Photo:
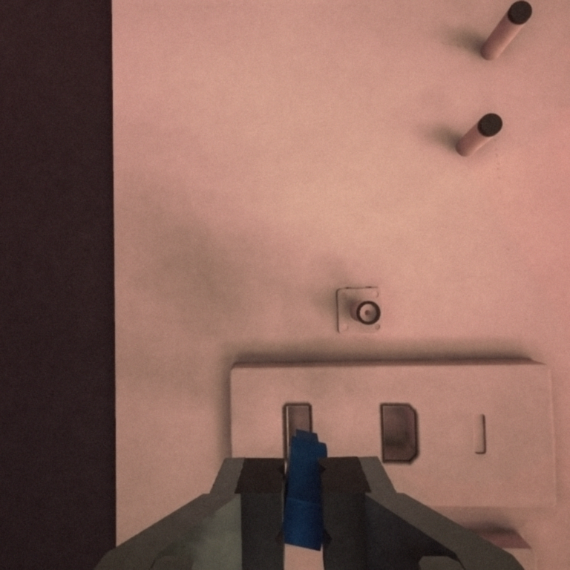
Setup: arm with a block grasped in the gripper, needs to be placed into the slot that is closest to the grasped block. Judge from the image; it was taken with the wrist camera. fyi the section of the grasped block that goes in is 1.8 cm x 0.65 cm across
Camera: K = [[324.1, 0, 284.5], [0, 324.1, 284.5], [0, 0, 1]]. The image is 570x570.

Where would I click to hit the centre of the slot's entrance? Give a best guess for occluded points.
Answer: (298, 433)
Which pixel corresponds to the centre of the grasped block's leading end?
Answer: (301, 461)
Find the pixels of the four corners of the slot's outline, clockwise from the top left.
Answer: (286, 406), (308, 405), (310, 460), (287, 460)
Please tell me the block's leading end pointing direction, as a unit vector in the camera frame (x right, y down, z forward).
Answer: [0.03, 0.04, 1.00]
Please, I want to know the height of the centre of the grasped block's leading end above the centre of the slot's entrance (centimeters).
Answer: 2.64 cm
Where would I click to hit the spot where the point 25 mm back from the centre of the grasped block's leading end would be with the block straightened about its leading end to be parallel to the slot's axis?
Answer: (301, 522)
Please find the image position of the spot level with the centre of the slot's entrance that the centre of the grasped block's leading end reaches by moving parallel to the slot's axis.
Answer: (301, 424)
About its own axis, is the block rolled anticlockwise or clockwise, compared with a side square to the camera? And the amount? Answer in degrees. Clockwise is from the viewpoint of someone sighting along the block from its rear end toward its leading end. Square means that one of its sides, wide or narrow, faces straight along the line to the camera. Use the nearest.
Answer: clockwise, 12.1°
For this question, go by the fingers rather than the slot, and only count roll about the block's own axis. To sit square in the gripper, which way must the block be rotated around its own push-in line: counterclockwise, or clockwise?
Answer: It must be rotated counterclockwise, by 11.1 degrees.
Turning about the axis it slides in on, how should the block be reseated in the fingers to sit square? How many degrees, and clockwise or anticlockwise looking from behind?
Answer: 11.1 degrees anticlockwise
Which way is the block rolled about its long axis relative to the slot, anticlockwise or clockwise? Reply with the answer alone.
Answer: clockwise
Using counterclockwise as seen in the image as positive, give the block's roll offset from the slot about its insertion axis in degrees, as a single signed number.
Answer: -11.2
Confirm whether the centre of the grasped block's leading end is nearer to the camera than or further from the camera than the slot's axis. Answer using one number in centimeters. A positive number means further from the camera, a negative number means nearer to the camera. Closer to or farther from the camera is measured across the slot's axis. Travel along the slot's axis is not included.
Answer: -0.33
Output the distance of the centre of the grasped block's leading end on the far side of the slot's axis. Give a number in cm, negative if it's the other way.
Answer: -0.33
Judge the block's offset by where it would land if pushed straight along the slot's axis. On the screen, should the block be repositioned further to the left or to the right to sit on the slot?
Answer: It should be repositioned further to the left.
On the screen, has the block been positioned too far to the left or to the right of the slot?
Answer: It has been positioned too far to the right.
